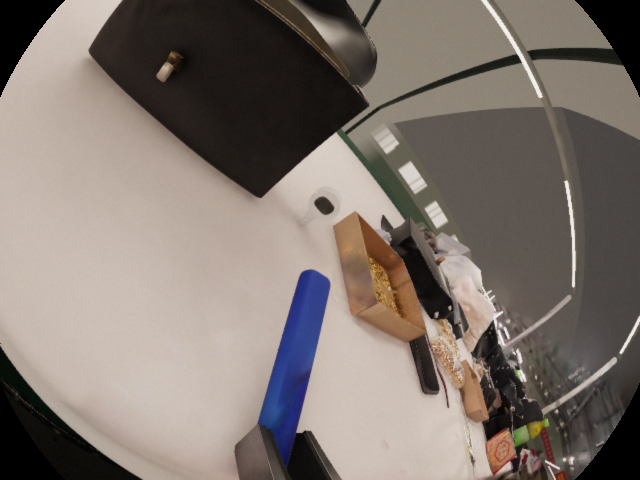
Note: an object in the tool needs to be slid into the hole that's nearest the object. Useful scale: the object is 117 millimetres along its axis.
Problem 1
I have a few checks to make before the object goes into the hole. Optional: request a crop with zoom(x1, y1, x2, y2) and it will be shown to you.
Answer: zoom(170, 160, 450, 440)
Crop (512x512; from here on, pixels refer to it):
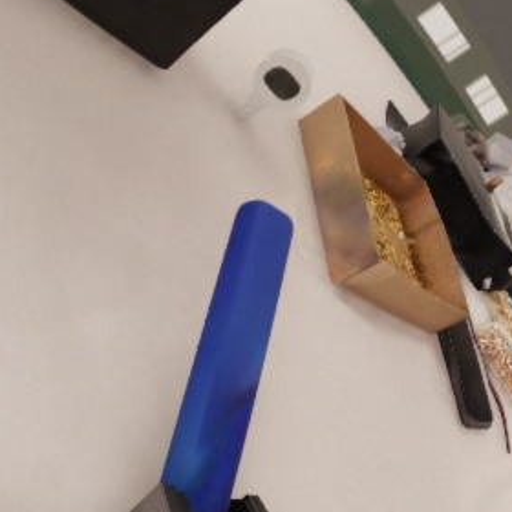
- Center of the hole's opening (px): [282, 83]
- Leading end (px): [268, 207]
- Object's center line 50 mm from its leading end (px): [230, 356]
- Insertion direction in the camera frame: [0.15, -0.44, 0.89]
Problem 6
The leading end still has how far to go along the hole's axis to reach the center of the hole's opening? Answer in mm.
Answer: Can't tell exactly from this far: about 108 to 134 mm. A closer look would settle it.
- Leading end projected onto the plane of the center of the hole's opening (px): [302, 89]
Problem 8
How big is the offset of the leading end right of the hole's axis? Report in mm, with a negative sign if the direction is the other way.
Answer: 11.9
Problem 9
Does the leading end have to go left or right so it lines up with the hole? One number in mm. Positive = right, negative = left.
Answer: -11.9
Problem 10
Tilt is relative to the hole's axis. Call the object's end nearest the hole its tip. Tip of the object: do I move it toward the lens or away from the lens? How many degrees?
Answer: Away from the lens, 26.7°
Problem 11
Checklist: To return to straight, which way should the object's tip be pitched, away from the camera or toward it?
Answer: The tip should be pitched 26.7° away from the camera.
